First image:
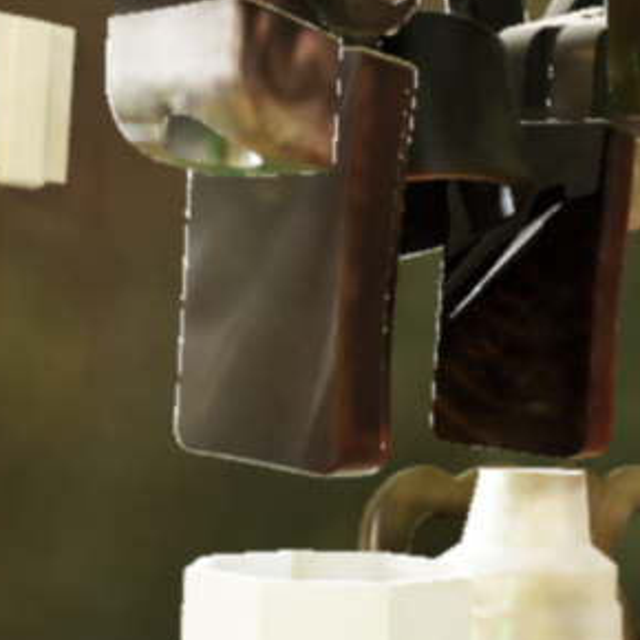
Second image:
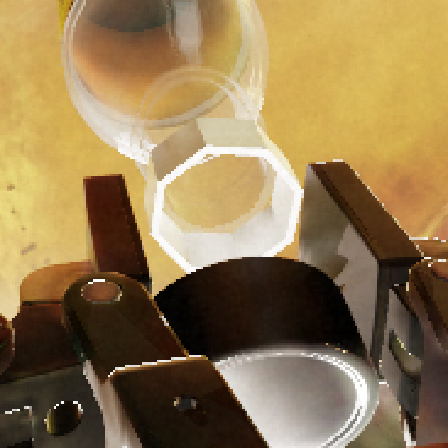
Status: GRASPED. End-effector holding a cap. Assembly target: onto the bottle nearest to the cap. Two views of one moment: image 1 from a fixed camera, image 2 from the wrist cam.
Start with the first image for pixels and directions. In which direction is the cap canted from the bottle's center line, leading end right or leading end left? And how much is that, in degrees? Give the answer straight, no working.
Right, 13°
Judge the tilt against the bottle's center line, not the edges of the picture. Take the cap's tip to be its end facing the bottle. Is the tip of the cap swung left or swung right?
It's swung right.
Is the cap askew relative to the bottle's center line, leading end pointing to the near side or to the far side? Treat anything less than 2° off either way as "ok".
Near side
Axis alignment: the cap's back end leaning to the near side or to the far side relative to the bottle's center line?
Far side
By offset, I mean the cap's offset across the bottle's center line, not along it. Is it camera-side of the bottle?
No.
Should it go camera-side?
Yes.
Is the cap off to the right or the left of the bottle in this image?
The right
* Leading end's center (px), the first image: (374, 228)
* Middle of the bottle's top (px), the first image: (334, 566)
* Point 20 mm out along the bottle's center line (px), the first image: (344, 372)
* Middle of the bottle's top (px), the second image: (226, 212)
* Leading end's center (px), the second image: (236, 328)
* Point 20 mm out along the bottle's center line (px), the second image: (246, 268)
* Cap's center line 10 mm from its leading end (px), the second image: (251, 379)
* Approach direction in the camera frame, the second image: [-0.02, -0.46, 0.89]
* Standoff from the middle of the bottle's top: 36 mm
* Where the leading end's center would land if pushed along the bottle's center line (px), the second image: (202, 217)
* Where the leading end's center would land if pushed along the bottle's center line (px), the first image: (357, 562)
